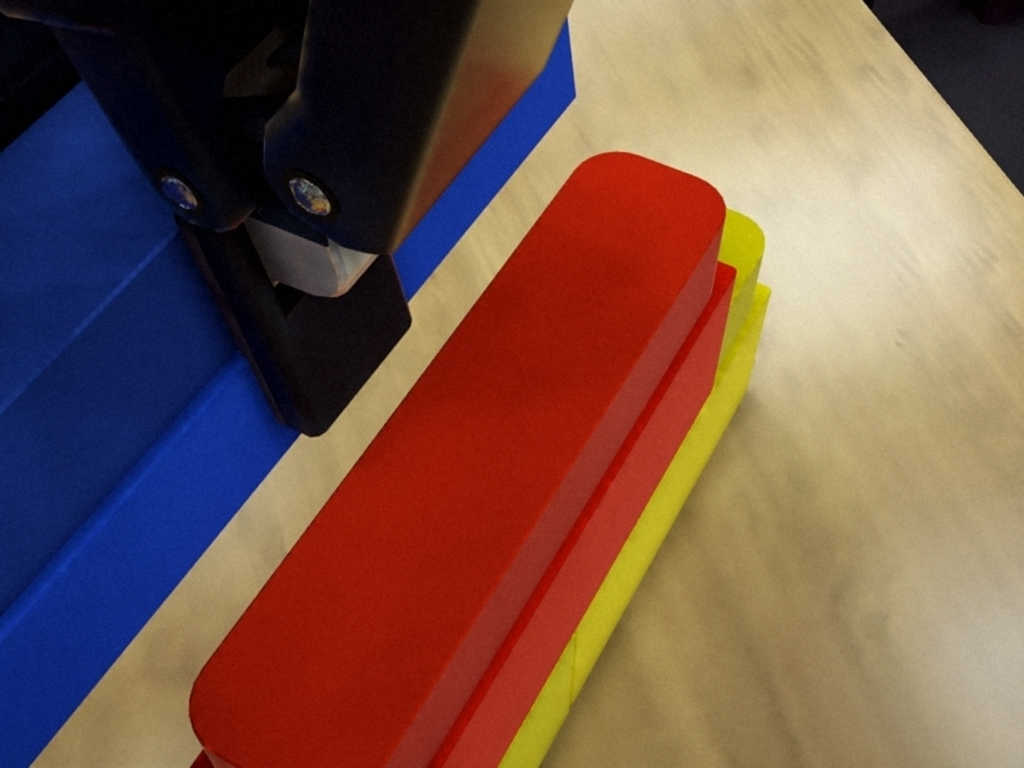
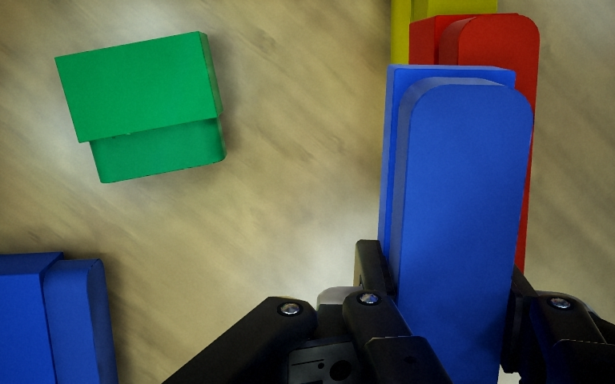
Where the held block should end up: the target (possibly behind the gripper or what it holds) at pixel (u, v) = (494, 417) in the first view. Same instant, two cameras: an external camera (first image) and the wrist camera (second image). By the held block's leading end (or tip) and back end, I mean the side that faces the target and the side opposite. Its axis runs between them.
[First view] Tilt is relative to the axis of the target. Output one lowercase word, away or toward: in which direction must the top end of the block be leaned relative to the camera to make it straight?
toward

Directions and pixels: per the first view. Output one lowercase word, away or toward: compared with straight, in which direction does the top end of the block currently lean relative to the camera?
away

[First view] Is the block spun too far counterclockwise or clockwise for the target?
Clockwise

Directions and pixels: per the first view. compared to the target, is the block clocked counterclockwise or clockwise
clockwise

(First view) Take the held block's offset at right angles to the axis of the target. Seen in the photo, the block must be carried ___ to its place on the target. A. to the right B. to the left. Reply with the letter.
A

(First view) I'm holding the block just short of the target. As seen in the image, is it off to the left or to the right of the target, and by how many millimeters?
To the left, 32.8 mm

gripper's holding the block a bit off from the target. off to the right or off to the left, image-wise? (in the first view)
to the left

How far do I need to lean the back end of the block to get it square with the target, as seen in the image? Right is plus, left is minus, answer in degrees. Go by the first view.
7°
